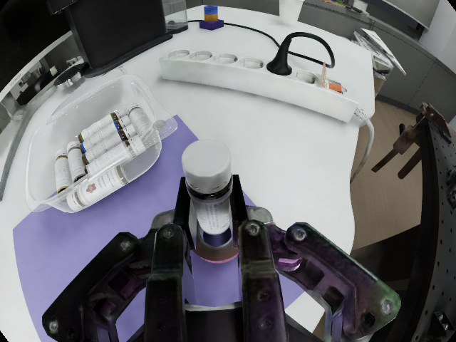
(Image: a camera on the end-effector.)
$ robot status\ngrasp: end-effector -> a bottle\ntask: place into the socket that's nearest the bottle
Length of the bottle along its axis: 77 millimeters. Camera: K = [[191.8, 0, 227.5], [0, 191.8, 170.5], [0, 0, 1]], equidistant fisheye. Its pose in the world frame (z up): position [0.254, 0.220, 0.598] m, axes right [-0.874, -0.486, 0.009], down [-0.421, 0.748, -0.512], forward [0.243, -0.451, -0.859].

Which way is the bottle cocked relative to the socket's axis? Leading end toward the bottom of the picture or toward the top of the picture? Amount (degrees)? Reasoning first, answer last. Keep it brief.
Leading end at (215, 221)
50 mm back along its center line: (210, 188)
If it were straight, that would be at (209, 195)
The difference has a component of 7.2 px toward the top of the picture
At about 1.73 px/mm, that's 7.2 / 1.73 = 4.2 mm
Its back end leans asin(4.2 / 50) = 5° that way, so its leading end points toward the bottom of the picture
So: down, 5°
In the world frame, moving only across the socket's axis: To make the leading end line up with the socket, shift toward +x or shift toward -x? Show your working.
Move to the right ≈ 0.8 mm, along [-0.87, -0.49, 0.00]
Move toward the bottom of the picture ≈ 4.3 mm, along [-0.49, 0.87, 0.00]
x: 0.8 × -0.87 + 4.3 × -0.49 = -2.8 mm
So: -x
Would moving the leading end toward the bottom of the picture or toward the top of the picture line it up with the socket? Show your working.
Leading end at (215, 221), socket at (216, 229)
Gap along the axis ≈ 9.0 mm
Pushed straight in, it lands at (215, 224)
Its miss has a component of 5.2 px toward the top of the picture
Scale that way ≈ 1.2 px/mm
Offset = 5.2 / 1.2 = 4.3 mm
So: down
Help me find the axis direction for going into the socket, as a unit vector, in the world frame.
[0.00, 0.00, -1.00]
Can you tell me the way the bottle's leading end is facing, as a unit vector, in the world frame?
[-0.04, 0.07, -1.00]
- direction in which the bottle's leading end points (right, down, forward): [-0.01, 0.58, 0.81]
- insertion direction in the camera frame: [-0.01, 0.51, 0.86]
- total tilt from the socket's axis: 5°
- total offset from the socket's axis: 4.4 mm
